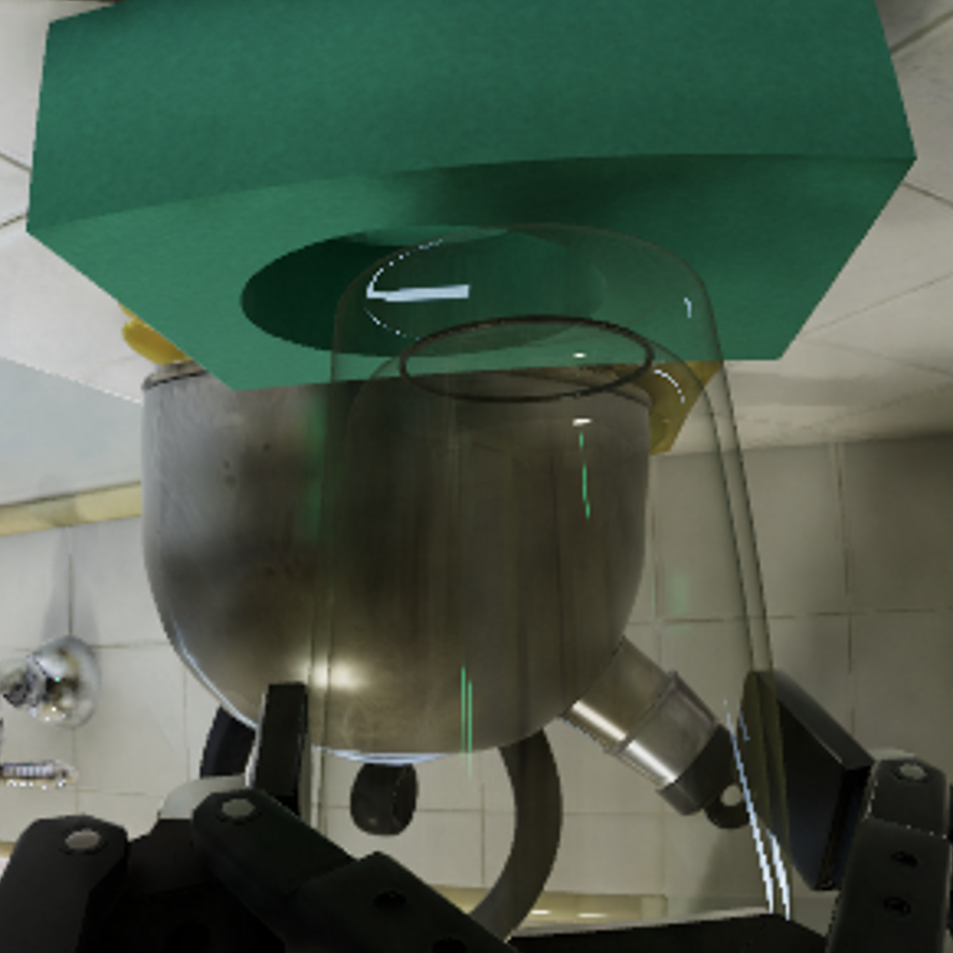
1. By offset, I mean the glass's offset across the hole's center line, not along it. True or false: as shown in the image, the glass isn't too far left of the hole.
True
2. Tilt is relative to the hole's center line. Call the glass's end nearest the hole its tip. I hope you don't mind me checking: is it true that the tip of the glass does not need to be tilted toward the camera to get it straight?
No
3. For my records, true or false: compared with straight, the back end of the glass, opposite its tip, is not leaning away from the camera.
True
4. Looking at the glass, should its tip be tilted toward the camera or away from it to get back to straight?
toward
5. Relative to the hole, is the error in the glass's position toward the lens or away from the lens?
Toward the lens
